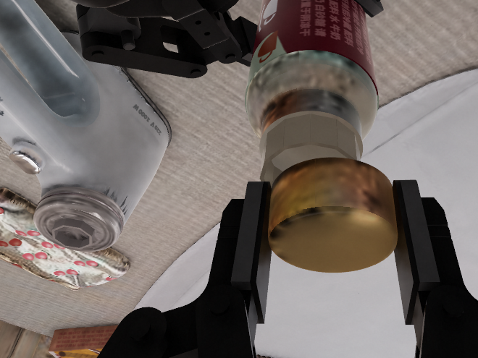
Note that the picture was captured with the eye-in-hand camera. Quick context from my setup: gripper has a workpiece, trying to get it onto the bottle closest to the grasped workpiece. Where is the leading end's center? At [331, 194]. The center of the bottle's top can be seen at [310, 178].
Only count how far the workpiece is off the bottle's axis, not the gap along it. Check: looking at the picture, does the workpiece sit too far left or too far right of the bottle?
Too far right
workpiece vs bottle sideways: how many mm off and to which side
6.9 mm, right
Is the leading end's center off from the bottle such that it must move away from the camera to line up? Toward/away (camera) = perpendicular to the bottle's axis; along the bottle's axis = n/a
no
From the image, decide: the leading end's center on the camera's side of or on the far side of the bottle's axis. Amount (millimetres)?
far side, 1.9 mm
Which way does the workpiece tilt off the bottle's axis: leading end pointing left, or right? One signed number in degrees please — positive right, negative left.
1
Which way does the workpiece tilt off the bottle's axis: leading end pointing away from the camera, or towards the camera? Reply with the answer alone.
towards
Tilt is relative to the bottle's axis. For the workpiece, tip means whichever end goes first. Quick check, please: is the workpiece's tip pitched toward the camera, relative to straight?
Yes
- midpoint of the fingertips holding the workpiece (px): [331, 211]
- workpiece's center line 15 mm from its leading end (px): [332, 234]
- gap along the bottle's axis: 5.7 mm
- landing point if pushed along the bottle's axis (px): [330, 181]
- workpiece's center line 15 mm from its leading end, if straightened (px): [333, 232]
